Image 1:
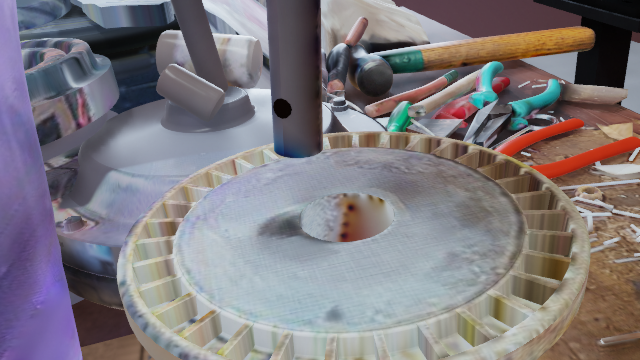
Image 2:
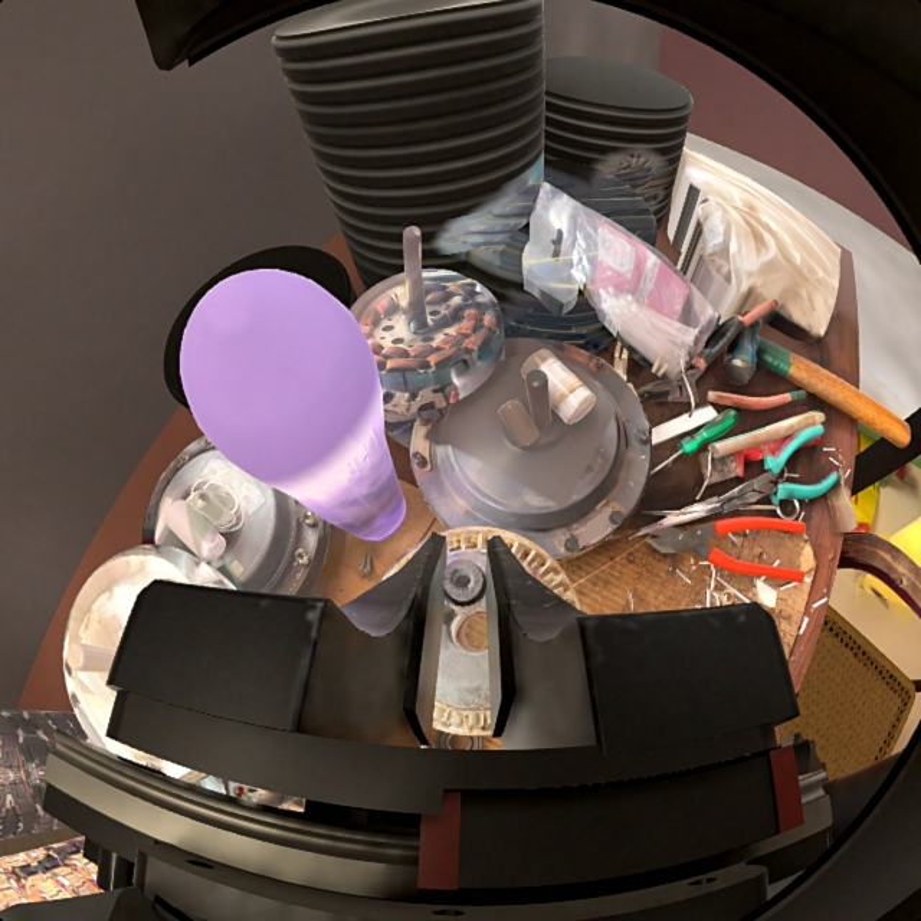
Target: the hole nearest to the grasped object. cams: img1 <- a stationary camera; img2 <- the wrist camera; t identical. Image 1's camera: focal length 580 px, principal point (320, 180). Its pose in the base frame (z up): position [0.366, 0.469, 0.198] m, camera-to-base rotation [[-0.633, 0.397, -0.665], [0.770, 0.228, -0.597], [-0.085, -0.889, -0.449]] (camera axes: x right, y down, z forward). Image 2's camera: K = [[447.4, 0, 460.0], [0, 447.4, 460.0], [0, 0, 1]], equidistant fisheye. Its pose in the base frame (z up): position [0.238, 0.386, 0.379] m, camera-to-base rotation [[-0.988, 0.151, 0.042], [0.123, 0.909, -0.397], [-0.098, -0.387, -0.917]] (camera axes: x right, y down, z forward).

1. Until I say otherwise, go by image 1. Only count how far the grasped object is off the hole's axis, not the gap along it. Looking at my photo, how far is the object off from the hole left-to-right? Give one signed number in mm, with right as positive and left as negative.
-12 mm
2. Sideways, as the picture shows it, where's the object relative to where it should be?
Too far left
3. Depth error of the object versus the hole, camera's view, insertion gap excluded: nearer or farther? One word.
farther
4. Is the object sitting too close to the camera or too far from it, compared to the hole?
Too far
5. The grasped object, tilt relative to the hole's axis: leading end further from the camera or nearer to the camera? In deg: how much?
nearer, 2°
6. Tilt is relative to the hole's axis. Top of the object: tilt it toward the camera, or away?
Toward
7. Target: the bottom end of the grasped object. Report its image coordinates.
(298, 149)
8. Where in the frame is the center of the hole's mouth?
(346, 215)
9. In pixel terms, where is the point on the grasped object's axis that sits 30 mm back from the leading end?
(294, 43)
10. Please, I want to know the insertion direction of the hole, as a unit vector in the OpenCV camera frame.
[0.09, 0.89, 0.45]
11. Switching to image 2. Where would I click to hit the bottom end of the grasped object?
(465, 604)
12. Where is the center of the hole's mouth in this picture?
(473, 630)
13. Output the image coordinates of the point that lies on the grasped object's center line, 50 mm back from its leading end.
(464, 596)
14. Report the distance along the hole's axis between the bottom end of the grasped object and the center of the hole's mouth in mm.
18 mm
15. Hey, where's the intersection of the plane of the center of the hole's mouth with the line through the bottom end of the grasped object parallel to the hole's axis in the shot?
(468, 606)
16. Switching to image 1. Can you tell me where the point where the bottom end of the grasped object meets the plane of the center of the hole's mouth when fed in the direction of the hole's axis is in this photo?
(304, 204)
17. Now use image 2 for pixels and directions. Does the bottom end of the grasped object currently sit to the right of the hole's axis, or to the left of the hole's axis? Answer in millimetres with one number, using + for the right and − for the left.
-3
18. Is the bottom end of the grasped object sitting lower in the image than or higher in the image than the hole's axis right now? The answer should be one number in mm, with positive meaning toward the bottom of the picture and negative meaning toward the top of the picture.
-14
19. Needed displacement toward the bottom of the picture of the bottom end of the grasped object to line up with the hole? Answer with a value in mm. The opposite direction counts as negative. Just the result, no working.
14
